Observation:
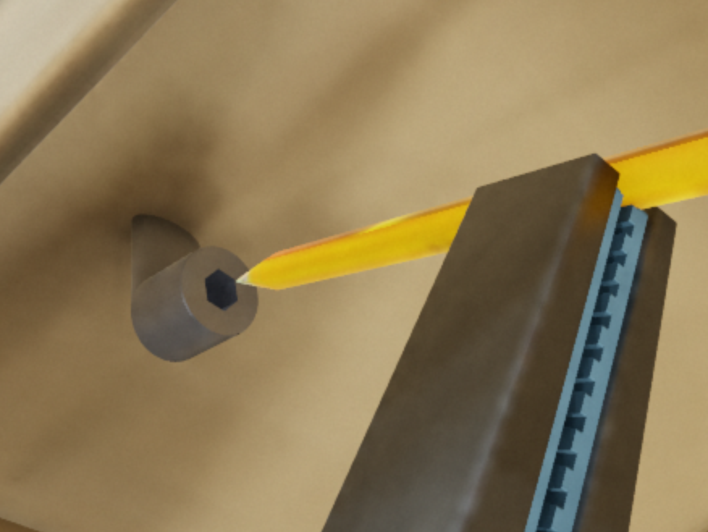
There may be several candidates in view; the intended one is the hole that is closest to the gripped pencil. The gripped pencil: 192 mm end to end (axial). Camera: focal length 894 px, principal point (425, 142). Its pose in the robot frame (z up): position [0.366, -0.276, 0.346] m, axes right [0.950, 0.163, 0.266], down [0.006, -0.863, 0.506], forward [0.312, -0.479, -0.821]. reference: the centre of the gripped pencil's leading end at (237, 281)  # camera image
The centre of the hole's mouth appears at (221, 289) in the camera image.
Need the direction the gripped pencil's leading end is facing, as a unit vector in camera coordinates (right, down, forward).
[-0.60, 0.23, 0.76]
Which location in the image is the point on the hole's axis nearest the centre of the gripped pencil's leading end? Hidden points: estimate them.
(237, 281)
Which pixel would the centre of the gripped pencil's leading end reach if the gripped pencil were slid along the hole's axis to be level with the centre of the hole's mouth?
(220, 290)
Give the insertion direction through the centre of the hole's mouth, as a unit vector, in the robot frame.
[-0.53, -0.74, -0.41]
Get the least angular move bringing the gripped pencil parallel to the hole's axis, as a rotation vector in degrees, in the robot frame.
[-13, 13, -6]
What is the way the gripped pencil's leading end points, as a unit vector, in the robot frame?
[-0.34, -0.66, -0.67]
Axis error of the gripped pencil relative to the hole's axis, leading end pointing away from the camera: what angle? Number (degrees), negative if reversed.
+18.0
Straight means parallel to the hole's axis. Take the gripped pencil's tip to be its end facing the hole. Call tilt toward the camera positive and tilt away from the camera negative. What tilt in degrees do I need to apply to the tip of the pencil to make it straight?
+18.0°
